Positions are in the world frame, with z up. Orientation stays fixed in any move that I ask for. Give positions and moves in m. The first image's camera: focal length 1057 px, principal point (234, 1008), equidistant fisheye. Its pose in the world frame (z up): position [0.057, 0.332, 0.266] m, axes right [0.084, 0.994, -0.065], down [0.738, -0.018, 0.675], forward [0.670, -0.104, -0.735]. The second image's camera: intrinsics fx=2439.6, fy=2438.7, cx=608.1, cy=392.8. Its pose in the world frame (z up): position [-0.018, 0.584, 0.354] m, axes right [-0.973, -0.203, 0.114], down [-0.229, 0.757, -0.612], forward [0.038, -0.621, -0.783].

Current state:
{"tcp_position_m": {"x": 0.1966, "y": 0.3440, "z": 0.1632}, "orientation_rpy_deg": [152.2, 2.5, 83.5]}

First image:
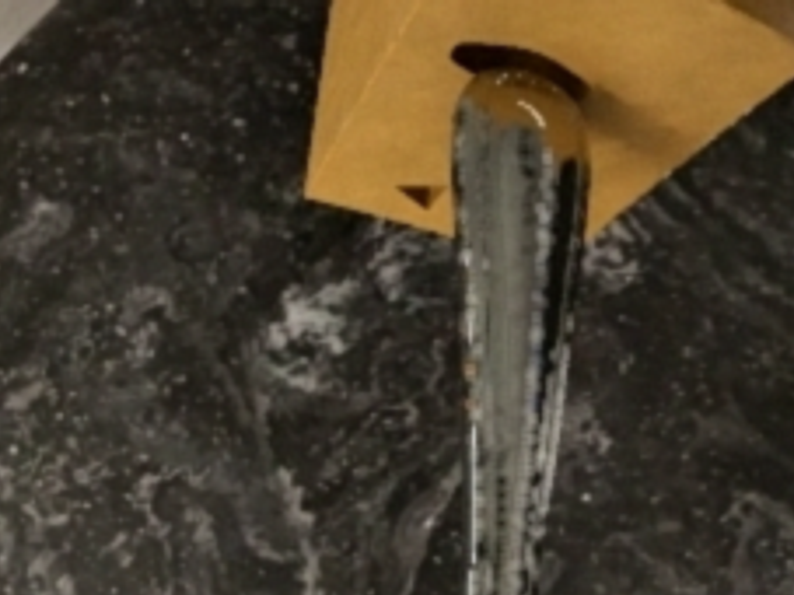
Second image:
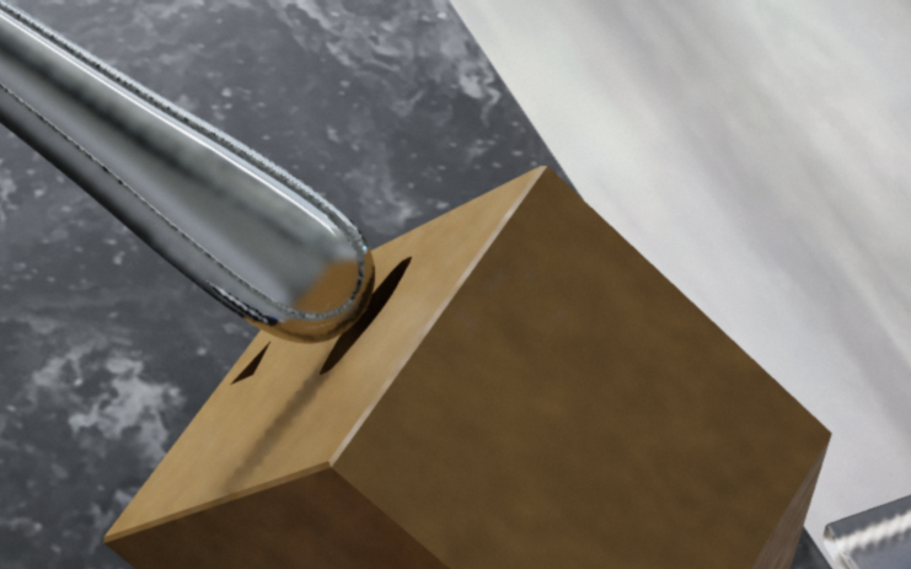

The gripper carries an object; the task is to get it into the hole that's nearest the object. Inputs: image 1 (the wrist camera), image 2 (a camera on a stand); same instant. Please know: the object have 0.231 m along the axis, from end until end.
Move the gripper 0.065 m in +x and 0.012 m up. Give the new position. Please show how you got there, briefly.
Now at {"x": 0.1966, "y": 0.3440, "z": 0.1632}
Move by {"x": 0.0650, "y": 0.0000, "z": 0.0120}
x: 0.1966 + 0.0650 = 0.2616
y: 0.3440 + 0.0000 = 0.3440
z: 0.1632 + 0.0120 = 0.1752
Answer: {"x": 0.2616, "y": 0.3440, "z": 0.1752}

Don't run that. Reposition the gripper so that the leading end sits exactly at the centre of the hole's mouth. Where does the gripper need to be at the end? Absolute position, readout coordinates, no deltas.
{"x": 0.1961, "y": 0.3439, "z": 0.1627}
